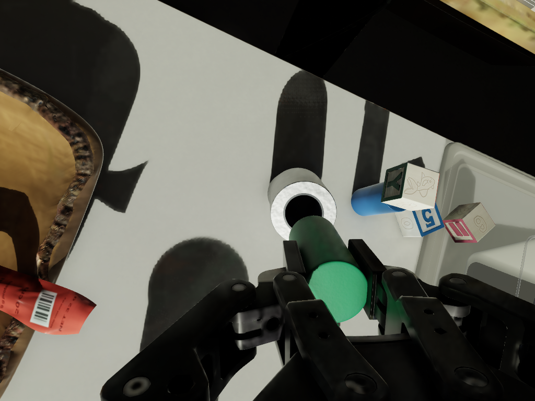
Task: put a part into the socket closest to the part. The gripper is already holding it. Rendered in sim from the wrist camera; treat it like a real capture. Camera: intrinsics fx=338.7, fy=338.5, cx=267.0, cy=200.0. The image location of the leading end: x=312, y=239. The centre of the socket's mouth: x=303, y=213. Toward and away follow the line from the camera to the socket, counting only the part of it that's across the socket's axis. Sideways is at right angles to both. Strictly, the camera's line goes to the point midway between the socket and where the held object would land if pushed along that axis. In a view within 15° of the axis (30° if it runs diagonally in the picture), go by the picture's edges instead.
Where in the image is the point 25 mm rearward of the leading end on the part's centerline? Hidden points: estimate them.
x=320, y=256

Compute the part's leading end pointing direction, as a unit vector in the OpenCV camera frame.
[-0.02, -0.25, 0.97]

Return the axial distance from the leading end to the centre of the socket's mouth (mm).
70

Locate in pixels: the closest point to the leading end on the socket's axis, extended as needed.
x=316, y=249

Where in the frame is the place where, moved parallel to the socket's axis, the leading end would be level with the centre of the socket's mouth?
x=300, y=205

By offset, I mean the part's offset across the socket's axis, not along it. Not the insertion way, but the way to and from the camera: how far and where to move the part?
7 mm farther from the camera

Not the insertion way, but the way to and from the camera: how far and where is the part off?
7 mm too close to the camera

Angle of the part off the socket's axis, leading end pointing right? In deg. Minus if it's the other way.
-1
